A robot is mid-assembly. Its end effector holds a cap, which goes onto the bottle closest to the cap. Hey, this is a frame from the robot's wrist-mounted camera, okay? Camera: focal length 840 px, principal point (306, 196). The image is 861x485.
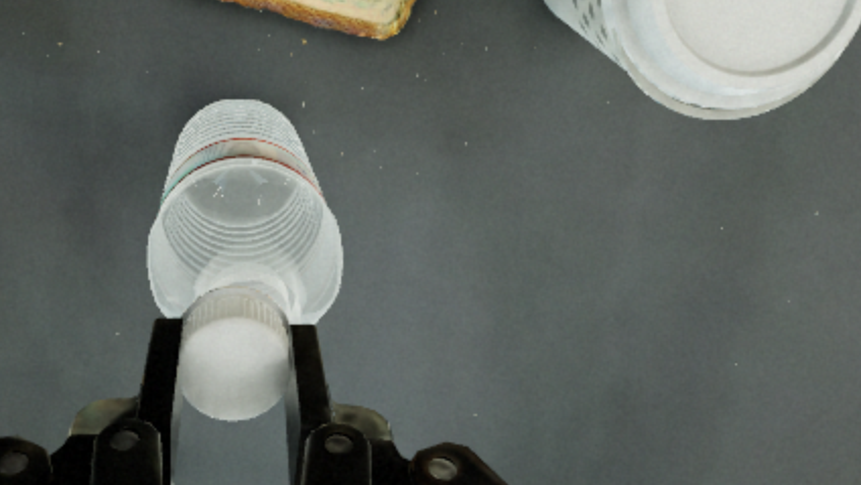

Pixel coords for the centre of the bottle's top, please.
(247, 320)

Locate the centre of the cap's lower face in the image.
(233, 338)

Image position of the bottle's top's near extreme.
(247, 279)

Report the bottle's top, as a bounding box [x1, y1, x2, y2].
[203, 279, 291, 360]

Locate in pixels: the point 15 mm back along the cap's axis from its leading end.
(234, 368)

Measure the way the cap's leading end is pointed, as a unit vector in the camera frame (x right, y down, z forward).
[-0.09, -0.29, 0.95]

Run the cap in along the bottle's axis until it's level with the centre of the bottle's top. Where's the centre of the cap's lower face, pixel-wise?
(234, 313)

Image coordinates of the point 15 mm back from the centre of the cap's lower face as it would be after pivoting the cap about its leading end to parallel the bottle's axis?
(233, 367)

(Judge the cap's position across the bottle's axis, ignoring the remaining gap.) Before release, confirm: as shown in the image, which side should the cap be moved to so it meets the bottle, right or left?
Right

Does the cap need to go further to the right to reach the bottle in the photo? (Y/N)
Y
